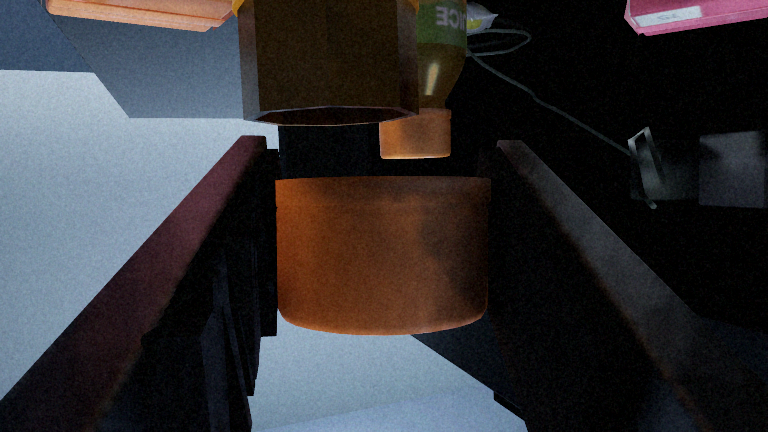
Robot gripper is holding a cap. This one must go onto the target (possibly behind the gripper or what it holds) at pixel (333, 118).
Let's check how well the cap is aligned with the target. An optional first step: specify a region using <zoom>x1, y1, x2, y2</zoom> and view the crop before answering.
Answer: <zoom>150, 22, 560, 432</zoom>
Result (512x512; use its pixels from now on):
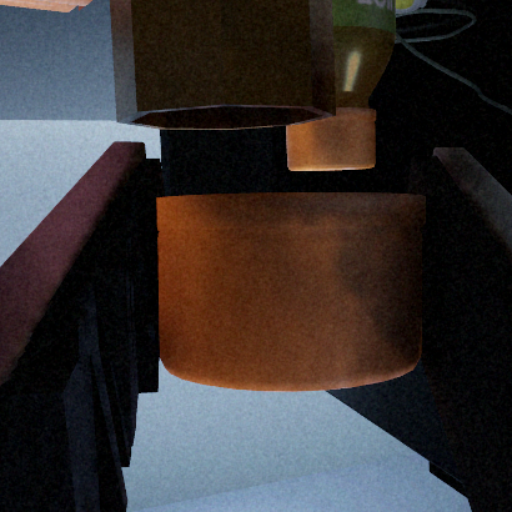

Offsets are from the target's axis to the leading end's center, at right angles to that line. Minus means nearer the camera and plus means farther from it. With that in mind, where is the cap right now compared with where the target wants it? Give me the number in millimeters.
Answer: -3 mm

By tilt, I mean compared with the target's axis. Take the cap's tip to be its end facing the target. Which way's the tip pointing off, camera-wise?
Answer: Away from the camera.

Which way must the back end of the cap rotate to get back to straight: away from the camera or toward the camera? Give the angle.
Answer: Away from the camera, 3°

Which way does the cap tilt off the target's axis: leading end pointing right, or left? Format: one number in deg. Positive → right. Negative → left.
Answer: 1

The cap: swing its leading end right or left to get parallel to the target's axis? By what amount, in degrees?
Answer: Left, 1 deg

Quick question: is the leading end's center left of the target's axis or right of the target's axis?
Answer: Right

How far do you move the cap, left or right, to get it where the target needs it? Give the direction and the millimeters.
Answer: 7 mm left
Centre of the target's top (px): (228, 120)
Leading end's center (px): (288, 198)
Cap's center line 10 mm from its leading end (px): (289, 285)
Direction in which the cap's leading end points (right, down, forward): [-0.01, -1.00, -0.03]
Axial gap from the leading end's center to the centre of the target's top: 9 mm
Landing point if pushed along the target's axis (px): (286, 116)
